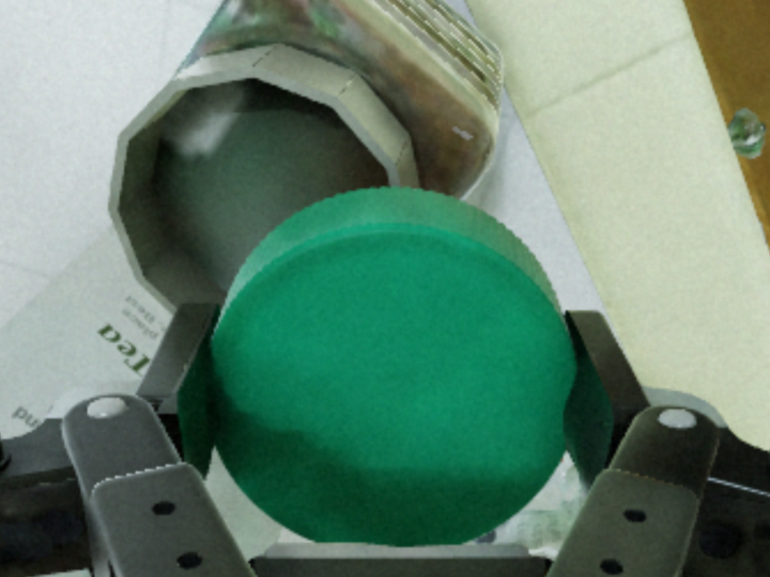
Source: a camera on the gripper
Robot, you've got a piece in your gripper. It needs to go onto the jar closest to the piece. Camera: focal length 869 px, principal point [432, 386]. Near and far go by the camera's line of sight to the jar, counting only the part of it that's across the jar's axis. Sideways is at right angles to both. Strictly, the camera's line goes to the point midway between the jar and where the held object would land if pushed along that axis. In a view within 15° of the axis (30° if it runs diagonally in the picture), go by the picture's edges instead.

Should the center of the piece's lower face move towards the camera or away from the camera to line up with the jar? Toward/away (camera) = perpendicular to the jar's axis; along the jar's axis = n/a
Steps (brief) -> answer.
Leading end at [394, 355], jar at [258, 225]
Gap along the axis ≈ 9.7 mm
Pushed straight on, it lands at [400, 331]
Its miss has a component of 34.5 px away from the camera
Scale that way ≈ 4.43 px/mm
Offset = 34.5 / 4.43 = 7.8 mm
Final answer: Towards
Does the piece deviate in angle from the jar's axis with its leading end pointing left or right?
Left
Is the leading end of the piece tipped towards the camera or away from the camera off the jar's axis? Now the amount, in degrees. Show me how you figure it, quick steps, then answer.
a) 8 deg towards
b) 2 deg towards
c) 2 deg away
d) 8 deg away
Leading end at [394, 355]
20 mm back along its center line: [394, 404]
If it were straight, that would be at [377, 413]
The difference has a component of 13.9 px towards the camera
At about 4.73 px/mm, that's 13.9 / 4.73 = 2.9 mm
Its rear end leans asin(2.9 / 20) = 8° that way, so its leading end points away from the camera
Final answer: d
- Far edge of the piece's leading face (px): [328, 486]
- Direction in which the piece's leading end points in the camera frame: [-0.04, -0.46, 0.89]
